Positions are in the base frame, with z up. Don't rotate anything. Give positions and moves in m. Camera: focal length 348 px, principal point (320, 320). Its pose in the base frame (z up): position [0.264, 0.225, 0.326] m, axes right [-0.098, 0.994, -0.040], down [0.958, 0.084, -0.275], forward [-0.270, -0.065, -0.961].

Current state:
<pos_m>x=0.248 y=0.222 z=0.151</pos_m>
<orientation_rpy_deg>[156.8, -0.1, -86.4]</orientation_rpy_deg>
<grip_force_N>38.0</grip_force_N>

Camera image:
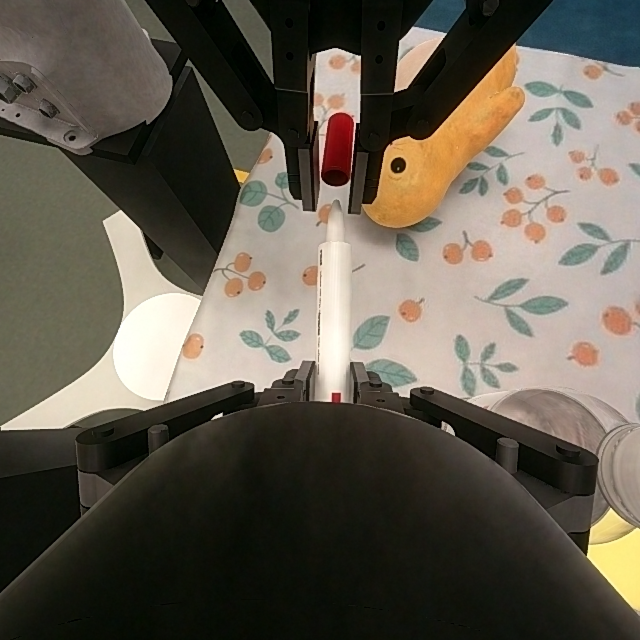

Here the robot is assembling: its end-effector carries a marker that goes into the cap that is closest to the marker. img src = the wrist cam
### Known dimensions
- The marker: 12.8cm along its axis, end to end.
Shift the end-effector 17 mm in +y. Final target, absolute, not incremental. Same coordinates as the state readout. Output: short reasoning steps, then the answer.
Now at x=0.248 y=0.222 z=0.151
Move by x=0.000 y=0.017 z=0.000
x: 0.248 + 0.000 = 0.248
y: 0.222 + 0.017 = 0.239
z: 0.151 + 0.000 = 0.151
Final answer: x=0.248 y=0.239 z=0.151
